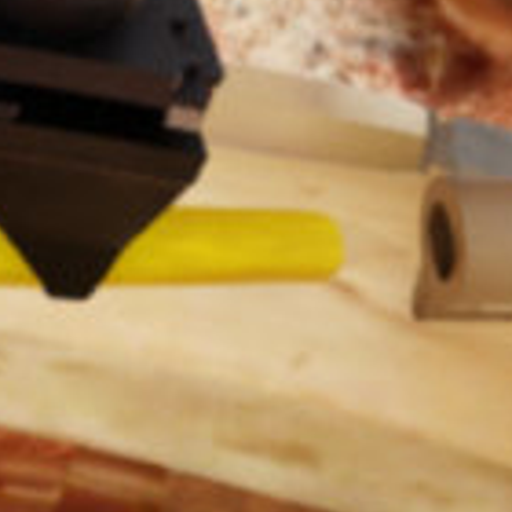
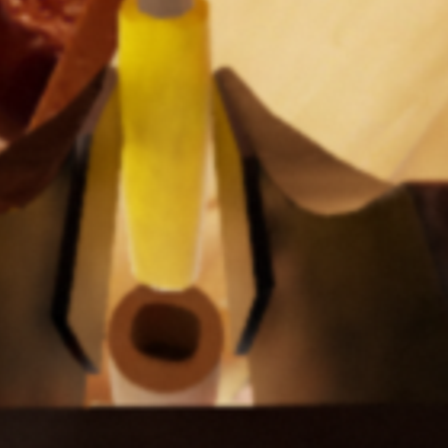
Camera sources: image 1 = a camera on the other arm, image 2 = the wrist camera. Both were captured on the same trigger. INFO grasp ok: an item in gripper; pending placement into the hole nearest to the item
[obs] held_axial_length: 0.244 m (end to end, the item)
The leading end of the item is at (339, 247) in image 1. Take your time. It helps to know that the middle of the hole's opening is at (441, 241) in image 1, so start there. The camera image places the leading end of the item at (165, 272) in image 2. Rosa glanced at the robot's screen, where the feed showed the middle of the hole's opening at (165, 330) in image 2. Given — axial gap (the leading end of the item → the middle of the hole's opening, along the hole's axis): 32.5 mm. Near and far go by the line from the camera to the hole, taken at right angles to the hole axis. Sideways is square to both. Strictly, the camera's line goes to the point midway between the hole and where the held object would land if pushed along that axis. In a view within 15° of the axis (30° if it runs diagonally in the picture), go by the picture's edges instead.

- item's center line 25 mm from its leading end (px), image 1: (260, 246)
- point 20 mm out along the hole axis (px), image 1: (379, 241)
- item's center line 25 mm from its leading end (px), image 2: (165, 230)
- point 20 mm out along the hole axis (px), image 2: (165, 299)
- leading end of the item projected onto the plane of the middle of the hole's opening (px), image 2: (165, 324)
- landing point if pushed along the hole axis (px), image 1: (440, 247)

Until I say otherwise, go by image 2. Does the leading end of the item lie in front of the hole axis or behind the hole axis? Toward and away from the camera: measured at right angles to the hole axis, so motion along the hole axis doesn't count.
behind

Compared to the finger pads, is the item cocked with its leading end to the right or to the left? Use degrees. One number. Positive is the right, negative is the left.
0

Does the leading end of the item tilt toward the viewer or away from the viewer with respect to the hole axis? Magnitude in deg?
4° away

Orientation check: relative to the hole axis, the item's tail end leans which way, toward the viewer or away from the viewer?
toward

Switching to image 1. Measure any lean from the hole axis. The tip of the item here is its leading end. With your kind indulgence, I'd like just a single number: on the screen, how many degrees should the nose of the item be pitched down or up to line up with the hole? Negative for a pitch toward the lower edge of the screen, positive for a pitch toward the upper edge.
+3°
